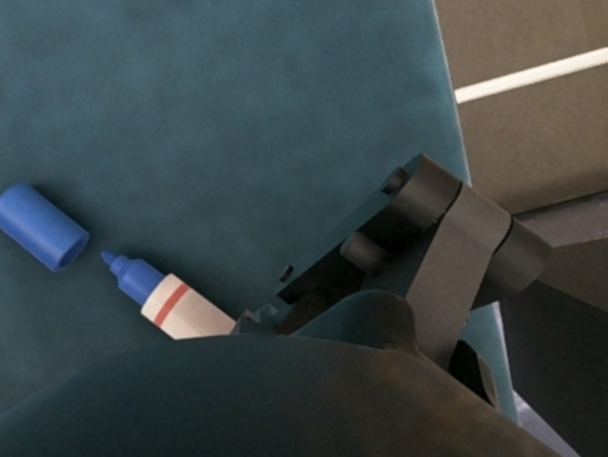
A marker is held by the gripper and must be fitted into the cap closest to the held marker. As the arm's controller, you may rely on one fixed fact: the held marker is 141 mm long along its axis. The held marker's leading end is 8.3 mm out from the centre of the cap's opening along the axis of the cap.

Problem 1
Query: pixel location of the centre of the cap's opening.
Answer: (72, 253)

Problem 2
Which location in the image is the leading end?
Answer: (102, 251)

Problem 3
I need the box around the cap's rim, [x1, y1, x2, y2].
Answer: [59, 238, 85, 267]

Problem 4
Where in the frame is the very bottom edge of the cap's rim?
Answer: (59, 267)

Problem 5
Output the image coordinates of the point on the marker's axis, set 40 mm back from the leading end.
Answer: (187, 317)

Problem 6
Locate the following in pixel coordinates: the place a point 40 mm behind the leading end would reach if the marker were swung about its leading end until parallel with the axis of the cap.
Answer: (186, 319)

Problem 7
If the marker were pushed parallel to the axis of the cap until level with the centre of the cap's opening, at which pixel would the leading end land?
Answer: (84, 237)

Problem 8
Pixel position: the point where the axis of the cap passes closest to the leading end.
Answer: (90, 267)

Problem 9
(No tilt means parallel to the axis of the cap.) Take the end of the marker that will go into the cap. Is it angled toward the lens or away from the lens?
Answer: Away from the lens

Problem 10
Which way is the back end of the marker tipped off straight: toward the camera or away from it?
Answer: The back end is tipped toward the camera.

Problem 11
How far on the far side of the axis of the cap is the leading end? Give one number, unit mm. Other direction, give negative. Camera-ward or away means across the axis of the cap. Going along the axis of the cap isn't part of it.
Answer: -2

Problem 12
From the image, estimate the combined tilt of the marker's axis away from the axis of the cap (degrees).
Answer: 7 degrees
